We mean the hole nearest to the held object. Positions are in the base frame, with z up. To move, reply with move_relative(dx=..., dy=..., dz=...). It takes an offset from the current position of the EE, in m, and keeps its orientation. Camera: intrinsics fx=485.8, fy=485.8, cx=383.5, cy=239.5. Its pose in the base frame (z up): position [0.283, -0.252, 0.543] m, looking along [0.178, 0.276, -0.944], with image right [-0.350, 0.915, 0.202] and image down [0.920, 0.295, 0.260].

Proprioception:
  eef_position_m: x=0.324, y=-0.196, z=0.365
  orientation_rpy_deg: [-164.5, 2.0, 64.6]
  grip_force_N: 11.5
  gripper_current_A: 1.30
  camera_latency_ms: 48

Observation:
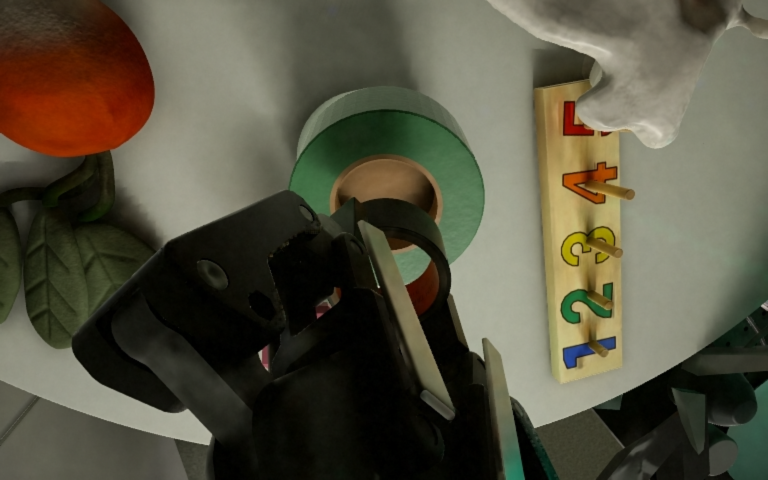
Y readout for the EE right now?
-0.196

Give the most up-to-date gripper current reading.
1.30 A
